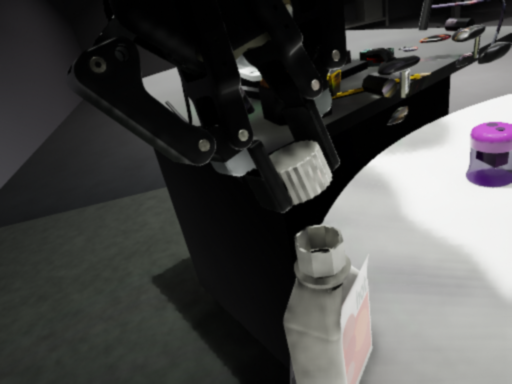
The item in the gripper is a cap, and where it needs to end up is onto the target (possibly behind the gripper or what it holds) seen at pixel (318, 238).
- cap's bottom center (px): [302, 186]
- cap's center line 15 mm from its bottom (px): [290, 162]
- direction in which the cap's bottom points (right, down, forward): [0.43, 0.82, 0.39]
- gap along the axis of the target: 30.8 mm
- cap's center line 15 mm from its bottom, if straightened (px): [298, 161]
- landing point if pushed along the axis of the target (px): [309, 234]
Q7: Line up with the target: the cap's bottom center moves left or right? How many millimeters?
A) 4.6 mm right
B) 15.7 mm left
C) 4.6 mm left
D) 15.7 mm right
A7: A
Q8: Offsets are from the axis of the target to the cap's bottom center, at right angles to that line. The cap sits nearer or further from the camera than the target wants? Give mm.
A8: Further, 4.8 mm.
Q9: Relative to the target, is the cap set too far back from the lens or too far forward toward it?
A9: Too far back from the lens, 4.8 mm.
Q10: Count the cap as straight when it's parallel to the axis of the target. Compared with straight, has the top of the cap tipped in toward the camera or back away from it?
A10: It has tipped 3 degrees back away from the camera.
